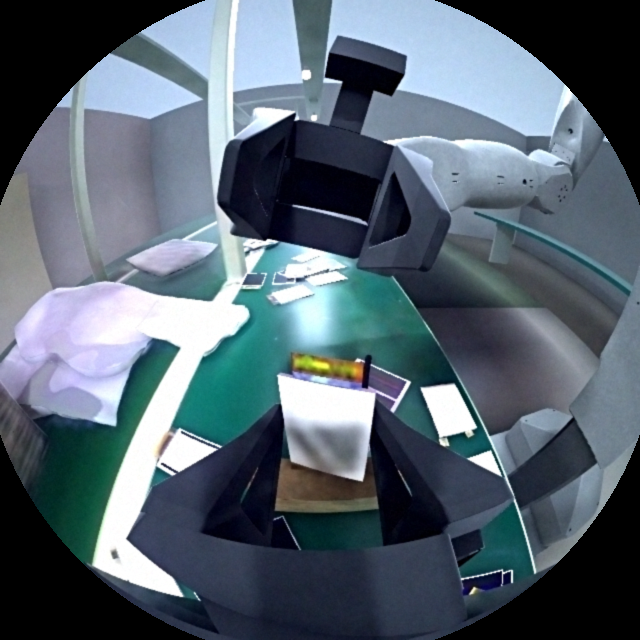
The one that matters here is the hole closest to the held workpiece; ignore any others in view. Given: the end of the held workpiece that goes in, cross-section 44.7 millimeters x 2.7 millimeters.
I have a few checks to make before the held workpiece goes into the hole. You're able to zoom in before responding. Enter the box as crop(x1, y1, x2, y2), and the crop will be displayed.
crop(220, 320, 440, 540)
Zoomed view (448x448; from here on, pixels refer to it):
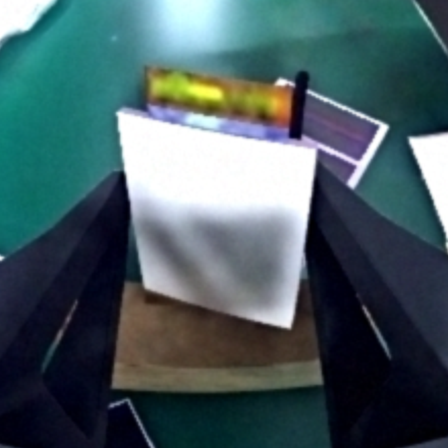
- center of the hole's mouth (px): (219, 299)
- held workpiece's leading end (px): (216, 307)
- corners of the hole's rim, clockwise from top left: (144, 293), (292, 290), (294, 301), (143, 304)
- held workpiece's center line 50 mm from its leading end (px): (214, 178)
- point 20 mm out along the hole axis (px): (219, 274)
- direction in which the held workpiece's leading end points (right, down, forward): [0.02, 0.95, 0.31]
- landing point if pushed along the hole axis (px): (215, 315)
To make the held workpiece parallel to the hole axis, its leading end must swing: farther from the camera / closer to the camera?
farther
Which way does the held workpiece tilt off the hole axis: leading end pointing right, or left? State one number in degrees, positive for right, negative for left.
1
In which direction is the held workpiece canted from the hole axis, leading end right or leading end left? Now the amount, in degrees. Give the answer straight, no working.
right, 1 degree
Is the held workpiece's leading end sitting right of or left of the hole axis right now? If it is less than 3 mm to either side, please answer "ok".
ok
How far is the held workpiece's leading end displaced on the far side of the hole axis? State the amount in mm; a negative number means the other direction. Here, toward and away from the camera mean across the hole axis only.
-5.6
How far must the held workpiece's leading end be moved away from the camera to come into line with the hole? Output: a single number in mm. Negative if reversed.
5.6
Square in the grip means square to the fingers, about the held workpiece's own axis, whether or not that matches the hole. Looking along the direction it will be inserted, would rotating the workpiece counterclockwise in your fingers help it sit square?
Yes
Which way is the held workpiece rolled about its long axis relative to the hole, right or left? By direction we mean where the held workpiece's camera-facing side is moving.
left
